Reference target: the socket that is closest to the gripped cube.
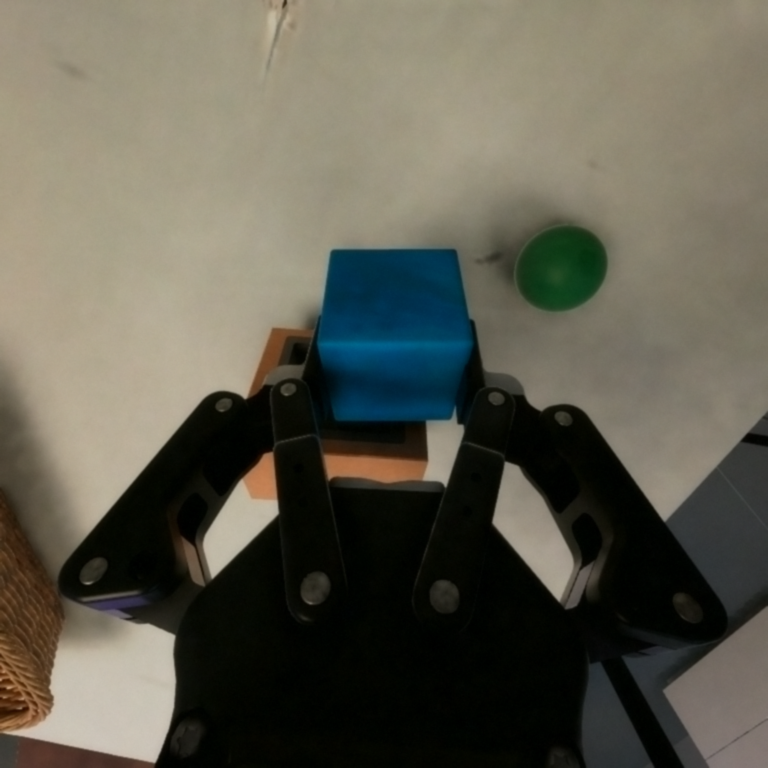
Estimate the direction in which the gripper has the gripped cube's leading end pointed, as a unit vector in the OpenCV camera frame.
[0.01, 0.57, 0.82]
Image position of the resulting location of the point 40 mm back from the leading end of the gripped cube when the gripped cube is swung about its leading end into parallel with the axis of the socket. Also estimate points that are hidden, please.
[402, 303]
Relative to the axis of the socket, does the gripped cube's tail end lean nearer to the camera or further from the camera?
Nearer
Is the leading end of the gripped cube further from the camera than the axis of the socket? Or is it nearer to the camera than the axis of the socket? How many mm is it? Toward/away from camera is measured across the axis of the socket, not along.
Nearer, 0.6 mm
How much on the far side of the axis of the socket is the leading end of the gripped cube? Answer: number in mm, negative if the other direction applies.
-0.6
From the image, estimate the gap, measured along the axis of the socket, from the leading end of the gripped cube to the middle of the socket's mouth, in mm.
9.0 mm
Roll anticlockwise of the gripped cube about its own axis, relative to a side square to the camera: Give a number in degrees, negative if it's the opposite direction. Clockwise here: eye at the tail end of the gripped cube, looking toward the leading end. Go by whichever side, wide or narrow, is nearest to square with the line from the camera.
1.7
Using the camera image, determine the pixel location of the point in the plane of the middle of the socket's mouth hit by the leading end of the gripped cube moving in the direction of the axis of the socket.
[390, 387]
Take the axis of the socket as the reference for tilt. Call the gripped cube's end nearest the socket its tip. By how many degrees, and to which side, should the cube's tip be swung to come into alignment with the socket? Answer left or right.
4.5 degrees, left
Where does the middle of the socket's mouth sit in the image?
[339, 383]
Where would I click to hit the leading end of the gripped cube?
[392, 374]
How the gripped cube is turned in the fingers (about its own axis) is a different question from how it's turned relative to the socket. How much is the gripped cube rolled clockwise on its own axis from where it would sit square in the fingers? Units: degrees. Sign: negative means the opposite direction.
-3.1
